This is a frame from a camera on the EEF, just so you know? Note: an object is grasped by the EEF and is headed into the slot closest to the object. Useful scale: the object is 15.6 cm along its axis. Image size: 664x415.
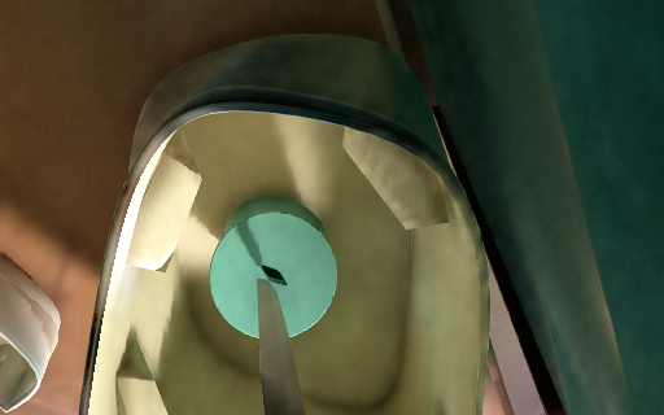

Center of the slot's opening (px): (274, 275)
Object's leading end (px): (266, 282)
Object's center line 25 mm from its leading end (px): (268, 302)
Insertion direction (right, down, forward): [-0.14, 0.02, 0.99]
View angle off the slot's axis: 6 degrees
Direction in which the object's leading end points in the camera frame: [-0.13, -0.13, 0.98]
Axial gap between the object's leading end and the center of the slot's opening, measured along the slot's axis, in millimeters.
Hard to tell when looking along the axis: about 0 to 21 mm. A side view would settle it.
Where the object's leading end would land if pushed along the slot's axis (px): (265, 281)
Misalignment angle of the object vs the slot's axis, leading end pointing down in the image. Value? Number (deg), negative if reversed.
-8
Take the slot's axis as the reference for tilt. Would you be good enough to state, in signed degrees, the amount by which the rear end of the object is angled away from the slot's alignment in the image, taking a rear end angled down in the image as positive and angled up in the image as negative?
+8°
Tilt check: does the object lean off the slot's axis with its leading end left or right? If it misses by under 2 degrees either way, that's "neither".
neither
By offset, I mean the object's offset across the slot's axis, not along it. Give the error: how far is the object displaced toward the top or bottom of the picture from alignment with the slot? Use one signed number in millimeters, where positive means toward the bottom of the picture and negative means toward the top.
+2 mm
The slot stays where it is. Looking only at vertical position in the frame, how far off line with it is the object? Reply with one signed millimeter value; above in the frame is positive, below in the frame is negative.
-2 mm
